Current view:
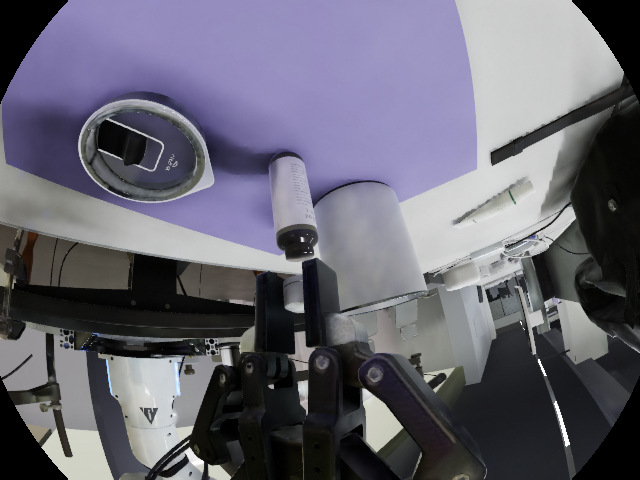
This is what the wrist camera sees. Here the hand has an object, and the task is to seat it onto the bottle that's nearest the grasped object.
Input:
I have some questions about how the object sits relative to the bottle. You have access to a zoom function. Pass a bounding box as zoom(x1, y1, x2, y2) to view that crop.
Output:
zoom(250, 210, 350, 310)
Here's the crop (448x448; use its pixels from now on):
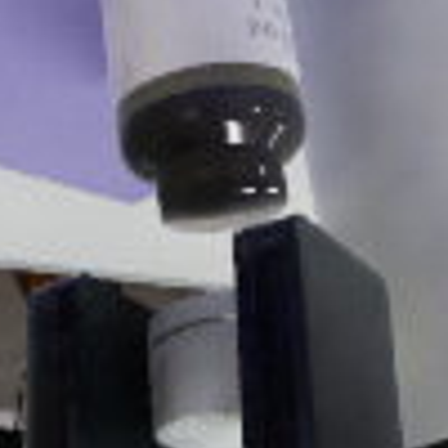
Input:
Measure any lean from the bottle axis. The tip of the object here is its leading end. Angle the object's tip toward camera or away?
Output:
toward
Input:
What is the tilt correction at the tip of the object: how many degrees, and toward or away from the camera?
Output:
8.8° toward the camera
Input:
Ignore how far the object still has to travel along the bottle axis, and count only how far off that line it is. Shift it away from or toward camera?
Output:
Away
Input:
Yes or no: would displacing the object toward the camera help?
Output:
No
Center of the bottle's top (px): (224, 210)
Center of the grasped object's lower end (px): (244, 323)
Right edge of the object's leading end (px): (340, 316)
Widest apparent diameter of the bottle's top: 129 px
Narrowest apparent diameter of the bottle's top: 43 px
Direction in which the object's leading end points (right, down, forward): [-0.08, -0.84, 0.53]
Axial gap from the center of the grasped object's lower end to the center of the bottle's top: 0.0156 m
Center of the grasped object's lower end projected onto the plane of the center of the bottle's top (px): (223, 195)
